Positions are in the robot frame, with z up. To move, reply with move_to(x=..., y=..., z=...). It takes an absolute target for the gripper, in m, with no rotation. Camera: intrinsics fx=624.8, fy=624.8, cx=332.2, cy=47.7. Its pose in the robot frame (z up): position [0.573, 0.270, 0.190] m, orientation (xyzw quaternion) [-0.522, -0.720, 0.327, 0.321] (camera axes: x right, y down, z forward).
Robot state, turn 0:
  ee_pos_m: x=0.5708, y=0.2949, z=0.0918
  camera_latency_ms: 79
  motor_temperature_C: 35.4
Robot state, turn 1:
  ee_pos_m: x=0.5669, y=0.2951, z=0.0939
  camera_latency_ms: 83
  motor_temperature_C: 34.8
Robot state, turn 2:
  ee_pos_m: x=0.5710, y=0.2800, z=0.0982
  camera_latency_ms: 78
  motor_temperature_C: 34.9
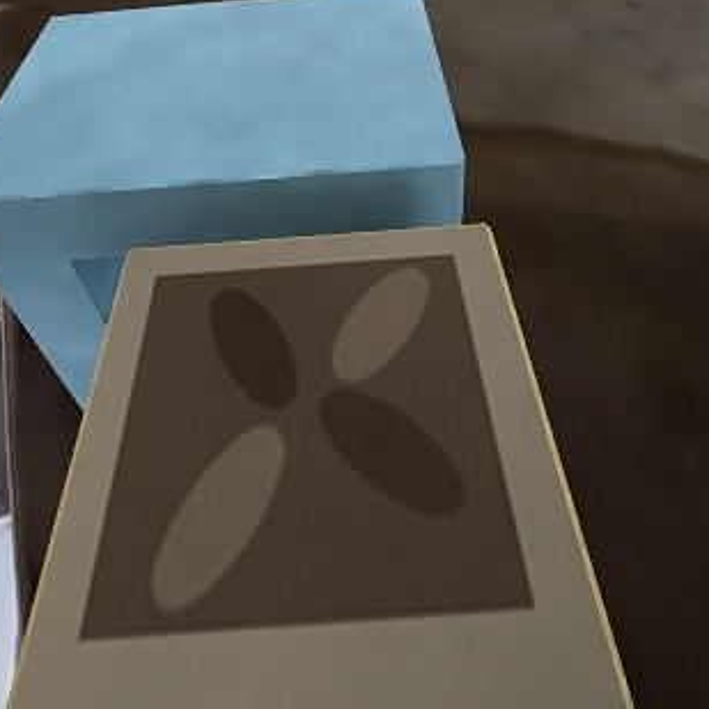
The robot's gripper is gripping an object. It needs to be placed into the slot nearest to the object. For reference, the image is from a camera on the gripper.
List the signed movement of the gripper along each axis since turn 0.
x=0.0002, y=-0.0149, z=0.0064

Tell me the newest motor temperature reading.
34.9 C

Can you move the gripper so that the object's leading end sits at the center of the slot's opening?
move_to(x=0.5623, y=0.2631, z=0.0739)
